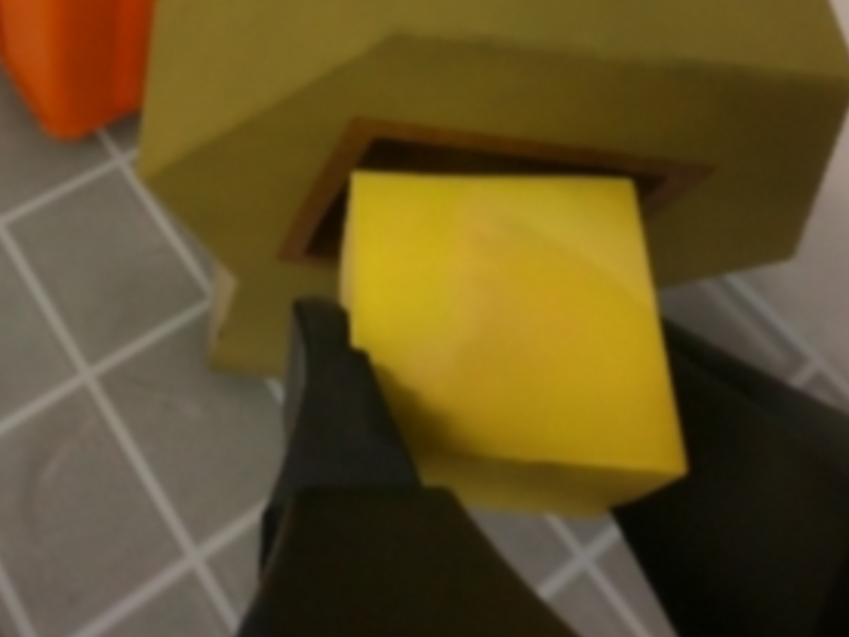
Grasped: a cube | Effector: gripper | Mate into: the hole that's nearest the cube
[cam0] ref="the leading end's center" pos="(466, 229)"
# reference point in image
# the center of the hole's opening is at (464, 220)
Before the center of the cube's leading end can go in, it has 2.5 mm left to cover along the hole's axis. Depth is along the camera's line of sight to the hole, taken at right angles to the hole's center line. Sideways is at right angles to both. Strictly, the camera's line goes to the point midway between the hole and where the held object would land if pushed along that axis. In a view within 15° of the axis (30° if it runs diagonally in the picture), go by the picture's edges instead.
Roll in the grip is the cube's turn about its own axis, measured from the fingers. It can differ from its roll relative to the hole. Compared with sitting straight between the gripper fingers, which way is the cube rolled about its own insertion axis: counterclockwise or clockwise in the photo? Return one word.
counterclockwise
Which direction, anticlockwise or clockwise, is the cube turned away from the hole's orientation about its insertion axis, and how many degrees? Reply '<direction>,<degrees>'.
anticlockwise,12
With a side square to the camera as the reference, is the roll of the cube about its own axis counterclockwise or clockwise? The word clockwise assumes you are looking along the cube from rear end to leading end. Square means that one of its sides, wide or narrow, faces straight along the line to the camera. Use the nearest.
clockwise
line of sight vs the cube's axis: 65°
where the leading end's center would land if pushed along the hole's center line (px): (464, 213)
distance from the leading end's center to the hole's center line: 2.4 mm
